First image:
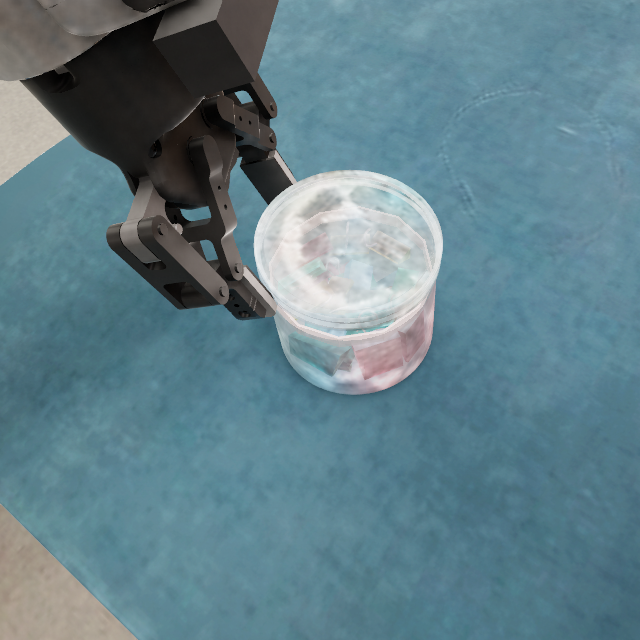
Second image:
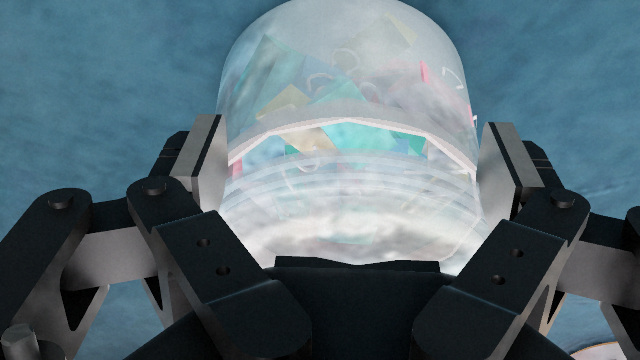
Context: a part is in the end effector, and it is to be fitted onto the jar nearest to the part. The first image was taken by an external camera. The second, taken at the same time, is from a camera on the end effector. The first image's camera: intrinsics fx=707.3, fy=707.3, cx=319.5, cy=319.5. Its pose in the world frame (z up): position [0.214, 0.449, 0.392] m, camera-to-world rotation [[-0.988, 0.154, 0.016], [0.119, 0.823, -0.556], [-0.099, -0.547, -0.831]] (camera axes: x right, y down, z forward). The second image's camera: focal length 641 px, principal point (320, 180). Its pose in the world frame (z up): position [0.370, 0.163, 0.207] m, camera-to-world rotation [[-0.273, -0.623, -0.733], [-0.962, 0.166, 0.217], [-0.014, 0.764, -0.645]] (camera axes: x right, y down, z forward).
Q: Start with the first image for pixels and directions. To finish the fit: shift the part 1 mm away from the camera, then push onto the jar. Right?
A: Not yet. That move goes the wrong way. Tilt the part's tail end 3° left, pivoting on its leading end. Shift the part 1 mm toward the camera. Then guide it straight on.
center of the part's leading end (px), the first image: (347, 252)
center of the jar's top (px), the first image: (349, 268)
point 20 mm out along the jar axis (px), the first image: (347, 246)
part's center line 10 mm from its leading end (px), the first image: (347, 241)
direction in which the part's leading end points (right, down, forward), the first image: [0.04, 0.53, 0.85]
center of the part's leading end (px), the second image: (348, 246)
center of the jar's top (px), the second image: (343, 216)
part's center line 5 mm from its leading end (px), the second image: (348, 259)
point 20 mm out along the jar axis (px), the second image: (344, 266)
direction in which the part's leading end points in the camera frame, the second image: [0.03, -0.80, 0.60]
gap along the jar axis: 13 mm
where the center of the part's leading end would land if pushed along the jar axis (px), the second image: (347, 216)
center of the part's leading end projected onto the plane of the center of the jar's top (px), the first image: (349, 266)
